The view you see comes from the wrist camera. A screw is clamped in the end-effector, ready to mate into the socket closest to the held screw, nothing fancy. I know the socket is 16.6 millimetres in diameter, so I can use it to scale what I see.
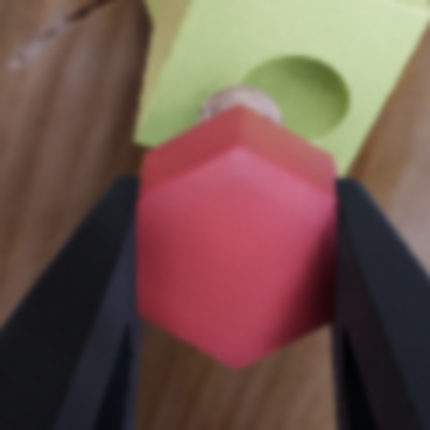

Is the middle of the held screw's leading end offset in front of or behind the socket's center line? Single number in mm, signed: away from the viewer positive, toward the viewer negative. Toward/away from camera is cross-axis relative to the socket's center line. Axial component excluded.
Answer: 0.2

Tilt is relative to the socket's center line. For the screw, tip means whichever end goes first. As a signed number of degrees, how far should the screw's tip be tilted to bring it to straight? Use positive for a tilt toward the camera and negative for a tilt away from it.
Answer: +18°

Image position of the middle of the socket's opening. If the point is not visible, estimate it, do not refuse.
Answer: (293, 100)

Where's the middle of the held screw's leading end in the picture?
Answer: (240, 122)

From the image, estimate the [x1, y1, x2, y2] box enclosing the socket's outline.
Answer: [237, 55, 349, 142]

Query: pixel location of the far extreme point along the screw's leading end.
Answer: (241, 162)

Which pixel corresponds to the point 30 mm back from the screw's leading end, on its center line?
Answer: (238, 243)

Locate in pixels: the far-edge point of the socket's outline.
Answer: (293, 142)

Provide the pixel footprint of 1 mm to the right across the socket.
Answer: 6.8

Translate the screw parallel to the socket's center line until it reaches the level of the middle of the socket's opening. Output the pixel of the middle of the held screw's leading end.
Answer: (241, 101)
